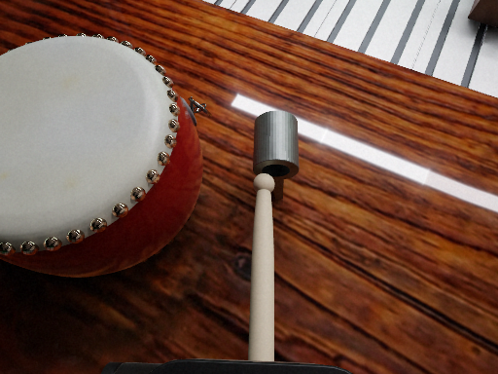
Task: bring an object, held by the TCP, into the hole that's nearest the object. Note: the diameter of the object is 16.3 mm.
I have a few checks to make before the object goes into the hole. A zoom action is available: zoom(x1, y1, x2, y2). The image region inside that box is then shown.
zoom(190, 140, 330, 280)
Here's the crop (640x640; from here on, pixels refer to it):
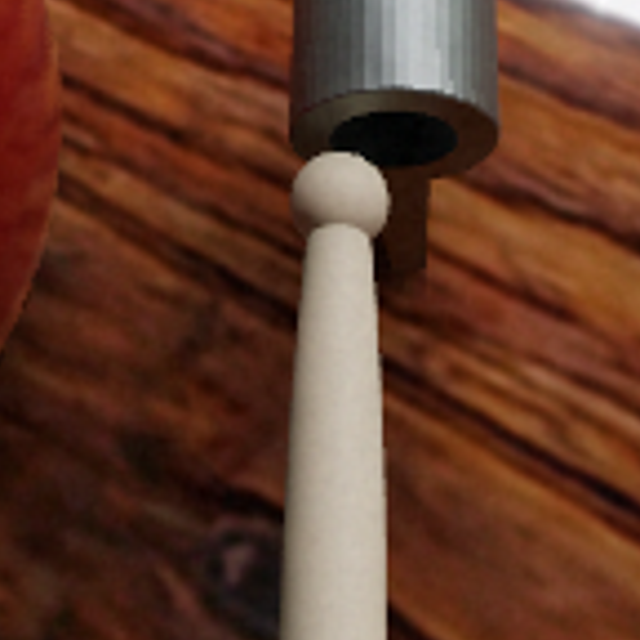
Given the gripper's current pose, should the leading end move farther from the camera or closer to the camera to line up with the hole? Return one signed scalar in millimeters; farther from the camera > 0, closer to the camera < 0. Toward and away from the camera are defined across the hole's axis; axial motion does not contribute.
2.4
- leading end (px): [339, 159]
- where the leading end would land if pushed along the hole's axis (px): [340, 133]
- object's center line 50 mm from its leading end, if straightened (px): [334, 457]
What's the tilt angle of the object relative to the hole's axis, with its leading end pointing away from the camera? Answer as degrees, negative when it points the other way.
5
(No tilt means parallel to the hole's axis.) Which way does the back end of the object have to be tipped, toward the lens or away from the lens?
Away from the lens
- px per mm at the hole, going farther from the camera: 2.6
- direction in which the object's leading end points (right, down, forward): [0.04, -0.88, 0.47]
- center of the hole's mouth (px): [393, 140]
